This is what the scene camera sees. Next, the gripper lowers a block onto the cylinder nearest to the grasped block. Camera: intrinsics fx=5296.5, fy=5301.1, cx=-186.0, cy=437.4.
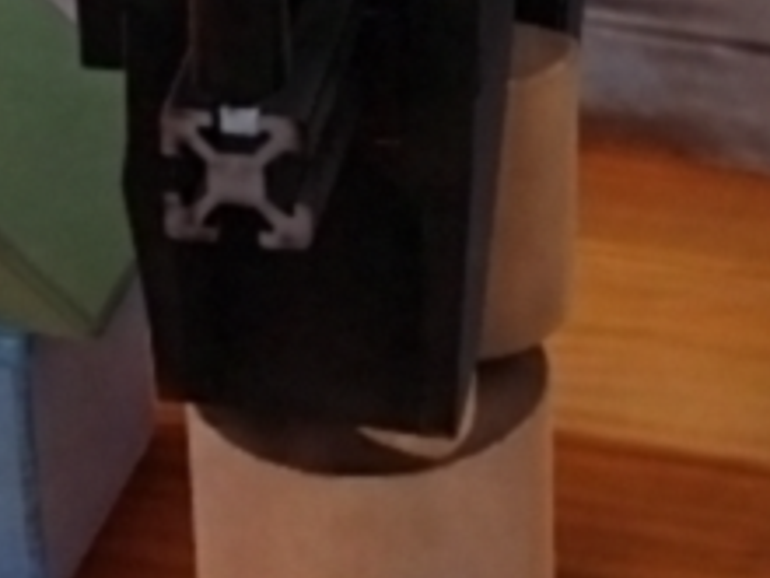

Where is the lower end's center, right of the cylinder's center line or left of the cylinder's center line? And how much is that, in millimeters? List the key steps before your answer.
Lower end at (375, 345), cylinder at (366, 370)
Gap along the axis ≈ 2.5 mm
Pushed straight on, it lands at (376, 371)
Its miss has a component of 9.3 px right
Scale that way ≈ 12.69 px/mm
Offset = 9.3 / 12.69 = 0.7 mm
Final answer: Right, 0.7 mm

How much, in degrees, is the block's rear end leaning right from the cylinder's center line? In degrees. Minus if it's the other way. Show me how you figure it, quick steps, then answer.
Lower end at (375, 345)
10 mm back along its center line: (374, 238)
If it were straight, that would be at (371, 238)
The difference has a component of 3.1 px right
At about 12.92 px/mm, that's 3.1 / 12.92 = 0.2 mm
Its rear end leans asin(0.2 / 10) = 1° that way, so its lower end points left
Final answer: 1
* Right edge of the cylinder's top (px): (551, 363)
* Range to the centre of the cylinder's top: 42.2 cm
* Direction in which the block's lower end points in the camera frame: [0.07, 0.82, 0.57]
